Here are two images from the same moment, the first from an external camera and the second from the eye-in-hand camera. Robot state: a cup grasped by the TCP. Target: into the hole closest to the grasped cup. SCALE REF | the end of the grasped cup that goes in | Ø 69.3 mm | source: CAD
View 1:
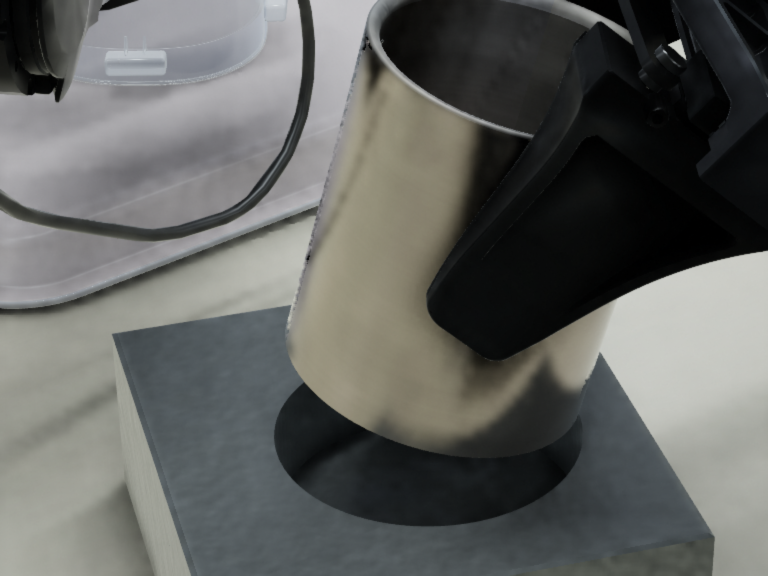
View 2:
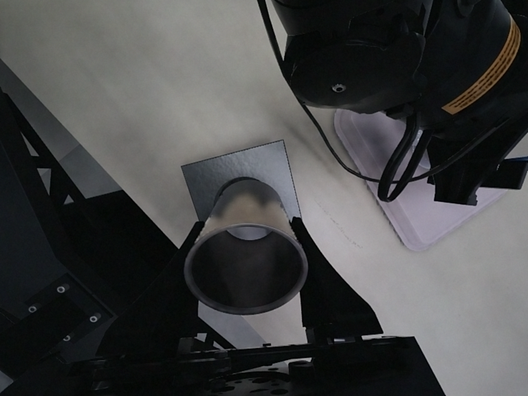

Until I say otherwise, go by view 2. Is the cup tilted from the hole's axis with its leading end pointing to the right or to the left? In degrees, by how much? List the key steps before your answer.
Leading end at x=250, y=211
50 mm back along its center line: x=249, y=242
If it were straight, that would be at x=248, y=226
The difference has a component of 0.2 px to the right
At about 1.36 px/mm, that's 0.2 / 1.36 = 0.1 mm
Its back end leans asin(0.1 / 50) = 0° that way
=> 0 degrees

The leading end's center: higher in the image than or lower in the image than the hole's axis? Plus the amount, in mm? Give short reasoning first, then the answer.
Leading end at x=250, y=211, hole at x=244, y=207
Gap along the axis ≈ 14.3 mm
Pushed straight in, it lands at x=250, y=209
Its miss has a component of 1.3 px toward the bottom of the picture
Scale that way ≈ 0.86 px/mm
Offset = 1.3 / 0.86 = 1.5 mm
=> lower, 1.5 mm

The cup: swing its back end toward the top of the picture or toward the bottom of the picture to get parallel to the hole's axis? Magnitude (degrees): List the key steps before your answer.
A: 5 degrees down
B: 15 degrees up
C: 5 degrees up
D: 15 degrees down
Leading end at x=250, y=211
50 mm back along its center line: x=249, y=242
If it were straight, that would be at x=248, y=226
The difference has a component of 16.5 px toward the bottom of the picture
At about 1.3 px/mm, that's 16.5 / 1.3 = 12.7 mm
Its back end leans asin(12.7 / 50) = 15° that way, so its leading end points toward the top of the picture
=> B
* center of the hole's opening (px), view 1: x=428, y=430
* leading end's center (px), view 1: x=434, y=363
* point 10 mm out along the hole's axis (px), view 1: x=428, y=394
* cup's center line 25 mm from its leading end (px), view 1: x=461, y=272
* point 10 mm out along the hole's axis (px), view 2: x=244, y=209
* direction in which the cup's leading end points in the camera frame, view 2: [-0.06, -0.38, 0.92]
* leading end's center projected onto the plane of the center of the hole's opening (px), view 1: x=434, y=414
